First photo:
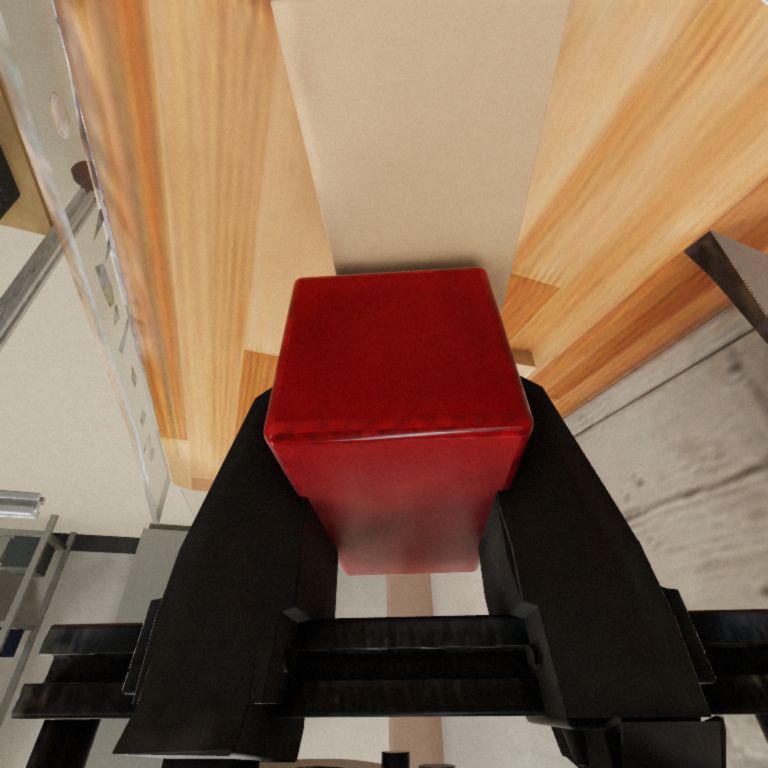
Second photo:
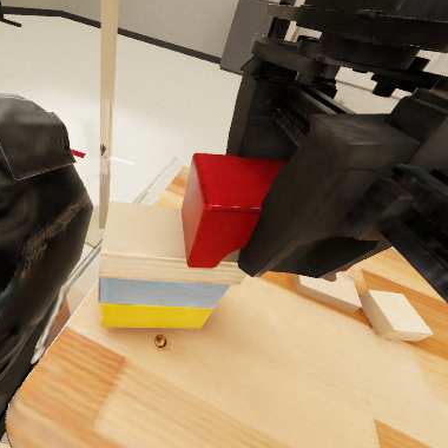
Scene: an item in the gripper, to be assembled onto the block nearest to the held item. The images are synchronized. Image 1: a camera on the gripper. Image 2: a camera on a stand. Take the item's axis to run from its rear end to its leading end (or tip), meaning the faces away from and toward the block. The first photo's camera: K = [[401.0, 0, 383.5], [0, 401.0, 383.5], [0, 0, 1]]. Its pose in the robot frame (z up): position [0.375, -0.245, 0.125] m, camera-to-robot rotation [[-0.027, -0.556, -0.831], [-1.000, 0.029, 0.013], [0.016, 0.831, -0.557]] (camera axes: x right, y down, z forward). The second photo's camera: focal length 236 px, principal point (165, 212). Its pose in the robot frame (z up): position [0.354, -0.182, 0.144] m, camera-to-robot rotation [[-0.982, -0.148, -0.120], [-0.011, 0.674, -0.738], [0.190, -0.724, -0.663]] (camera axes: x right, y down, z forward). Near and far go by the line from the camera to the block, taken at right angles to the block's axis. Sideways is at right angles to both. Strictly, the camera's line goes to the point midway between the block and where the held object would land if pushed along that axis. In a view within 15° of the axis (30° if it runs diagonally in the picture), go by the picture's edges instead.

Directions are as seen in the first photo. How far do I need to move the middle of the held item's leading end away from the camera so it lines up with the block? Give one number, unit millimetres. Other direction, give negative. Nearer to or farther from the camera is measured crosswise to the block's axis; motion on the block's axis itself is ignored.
-31
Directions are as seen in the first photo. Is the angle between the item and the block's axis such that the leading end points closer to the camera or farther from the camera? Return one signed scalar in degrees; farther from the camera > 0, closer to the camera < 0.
5.1
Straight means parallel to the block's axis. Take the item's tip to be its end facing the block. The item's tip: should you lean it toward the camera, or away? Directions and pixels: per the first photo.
toward
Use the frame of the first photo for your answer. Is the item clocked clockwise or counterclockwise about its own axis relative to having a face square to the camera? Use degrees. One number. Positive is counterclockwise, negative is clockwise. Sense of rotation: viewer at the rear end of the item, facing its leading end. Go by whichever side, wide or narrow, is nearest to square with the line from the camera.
1.5
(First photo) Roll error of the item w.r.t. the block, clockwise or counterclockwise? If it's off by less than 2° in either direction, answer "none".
none
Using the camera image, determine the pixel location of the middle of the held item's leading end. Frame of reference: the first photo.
(398, 389)
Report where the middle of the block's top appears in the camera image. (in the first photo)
(423, 250)
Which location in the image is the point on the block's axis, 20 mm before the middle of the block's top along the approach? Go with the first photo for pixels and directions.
(434, 352)
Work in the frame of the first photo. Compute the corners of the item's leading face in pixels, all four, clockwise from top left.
(292, 273), (487, 259), (459, 456), (349, 460)
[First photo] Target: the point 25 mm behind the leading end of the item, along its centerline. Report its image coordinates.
(403, 502)
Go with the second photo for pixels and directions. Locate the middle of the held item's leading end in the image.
(256, 240)
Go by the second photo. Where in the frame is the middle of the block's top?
(178, 230)
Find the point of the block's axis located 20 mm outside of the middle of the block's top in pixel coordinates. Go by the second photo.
(190, 193)
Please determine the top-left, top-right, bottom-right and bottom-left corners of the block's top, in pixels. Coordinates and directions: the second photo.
(109, 200), (235, 214), (255, 265), (99, 253)
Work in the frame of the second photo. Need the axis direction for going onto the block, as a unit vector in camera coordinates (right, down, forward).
[-0.19, 0.72, 0.66]
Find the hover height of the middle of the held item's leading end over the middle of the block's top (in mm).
5 mm
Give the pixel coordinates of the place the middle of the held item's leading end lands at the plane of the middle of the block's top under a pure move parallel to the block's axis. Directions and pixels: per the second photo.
(250, 247)
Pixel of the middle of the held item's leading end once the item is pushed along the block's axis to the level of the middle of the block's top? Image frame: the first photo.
(397, 370)
